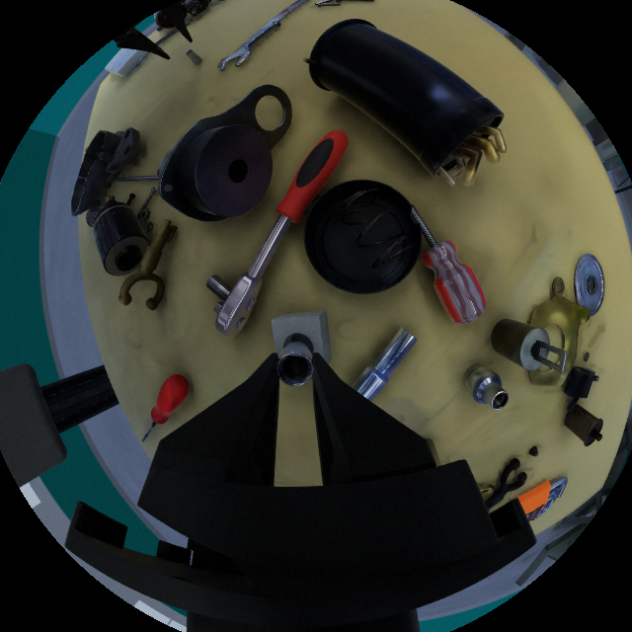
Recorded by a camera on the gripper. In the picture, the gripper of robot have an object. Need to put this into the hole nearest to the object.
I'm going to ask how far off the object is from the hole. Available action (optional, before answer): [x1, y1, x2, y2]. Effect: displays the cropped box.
[240, 290, 340, 390]
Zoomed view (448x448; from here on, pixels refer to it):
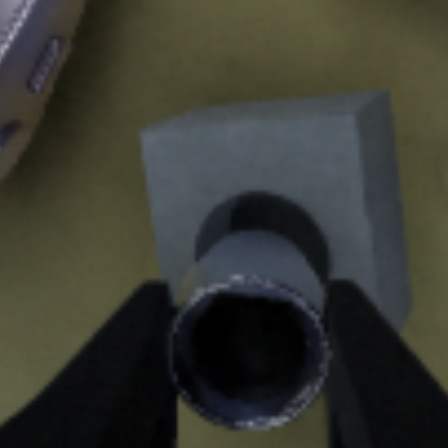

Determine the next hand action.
Swing the object's rear end 15 degrees left, pivoting on its leading end. Move the object 2.2 mm toward the top of the picture. Then guide it straight in.

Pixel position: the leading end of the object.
[254, 283]

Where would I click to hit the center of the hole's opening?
[261, 261]

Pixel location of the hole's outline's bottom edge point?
[262, 328]

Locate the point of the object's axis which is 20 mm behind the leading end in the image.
[249, 340]

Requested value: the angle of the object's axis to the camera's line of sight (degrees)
18 degrees

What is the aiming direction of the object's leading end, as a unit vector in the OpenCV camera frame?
[-0.05, -0.15, 0.99]

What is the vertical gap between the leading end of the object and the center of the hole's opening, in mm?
2.9 mm

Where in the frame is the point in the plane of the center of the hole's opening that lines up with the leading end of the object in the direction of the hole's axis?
[261, 277]

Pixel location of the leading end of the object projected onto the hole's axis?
[254, 267]

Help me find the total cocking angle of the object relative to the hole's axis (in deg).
15 degrees
